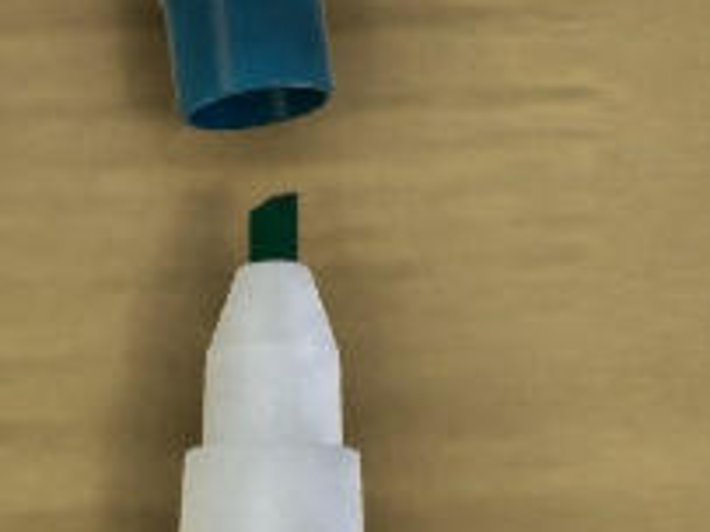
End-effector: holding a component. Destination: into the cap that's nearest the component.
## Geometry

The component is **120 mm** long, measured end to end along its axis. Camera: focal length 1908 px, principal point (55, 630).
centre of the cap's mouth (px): (257, 108)
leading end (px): (278, 190)
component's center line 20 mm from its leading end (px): (276, 406)
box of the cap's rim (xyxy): [187, 85, 326, 129]
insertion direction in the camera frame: [-0.13, -0.99, 0.01]
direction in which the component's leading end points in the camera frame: [0.02, -1.00, 0.06]
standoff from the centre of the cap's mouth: 8.4 mm
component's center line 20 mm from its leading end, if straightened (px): (307, 406)
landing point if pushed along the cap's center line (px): (265, 99)
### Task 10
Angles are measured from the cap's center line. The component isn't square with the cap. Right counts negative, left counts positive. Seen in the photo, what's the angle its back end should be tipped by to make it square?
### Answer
-8°
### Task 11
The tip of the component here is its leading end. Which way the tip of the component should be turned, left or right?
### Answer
It should be turned to the left.
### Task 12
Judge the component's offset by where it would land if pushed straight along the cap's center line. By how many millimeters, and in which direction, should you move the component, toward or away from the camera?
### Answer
2.5 mm away from the camera
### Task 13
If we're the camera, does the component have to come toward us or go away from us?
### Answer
away from us
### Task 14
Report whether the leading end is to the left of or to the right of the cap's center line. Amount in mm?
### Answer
0.9 mm right
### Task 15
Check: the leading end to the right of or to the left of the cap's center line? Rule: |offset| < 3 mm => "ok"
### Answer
ok
